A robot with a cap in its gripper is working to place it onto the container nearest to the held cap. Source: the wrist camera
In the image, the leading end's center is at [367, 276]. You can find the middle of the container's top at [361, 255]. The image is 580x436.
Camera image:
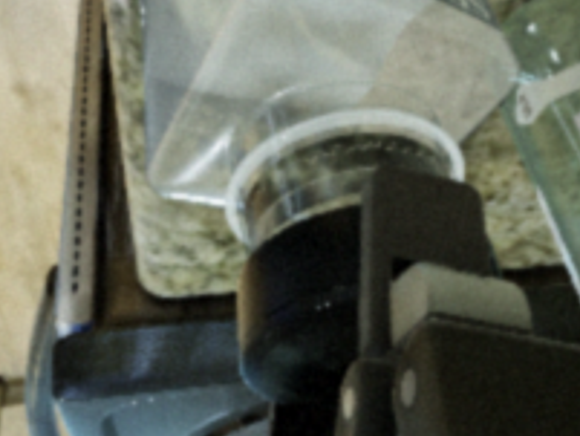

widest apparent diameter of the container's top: 223 px
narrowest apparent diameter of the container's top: 117 px
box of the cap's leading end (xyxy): [237, 199, 492, 335]
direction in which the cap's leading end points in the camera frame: [-0.14, -0.79, 0.60]
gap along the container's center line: 5 mm
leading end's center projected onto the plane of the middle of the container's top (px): [362, 256]
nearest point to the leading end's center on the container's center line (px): [366, 276]
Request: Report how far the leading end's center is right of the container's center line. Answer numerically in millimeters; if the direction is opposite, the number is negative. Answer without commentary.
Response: 0
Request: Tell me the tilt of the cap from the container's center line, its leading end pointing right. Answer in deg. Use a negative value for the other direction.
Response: +4
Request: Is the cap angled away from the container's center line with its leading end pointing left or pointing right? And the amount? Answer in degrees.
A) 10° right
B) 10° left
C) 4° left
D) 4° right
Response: D
